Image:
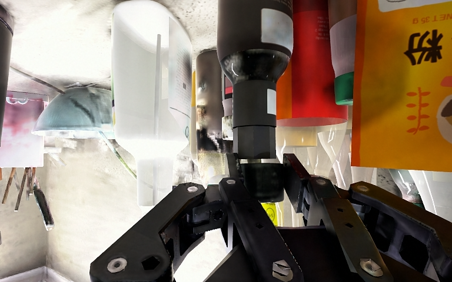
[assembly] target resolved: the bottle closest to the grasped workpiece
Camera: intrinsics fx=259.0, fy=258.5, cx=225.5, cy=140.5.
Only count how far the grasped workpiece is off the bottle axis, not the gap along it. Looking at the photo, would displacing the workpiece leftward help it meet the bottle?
Yes
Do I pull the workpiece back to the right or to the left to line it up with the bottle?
left
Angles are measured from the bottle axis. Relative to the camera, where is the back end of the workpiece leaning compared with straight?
Toward the camera
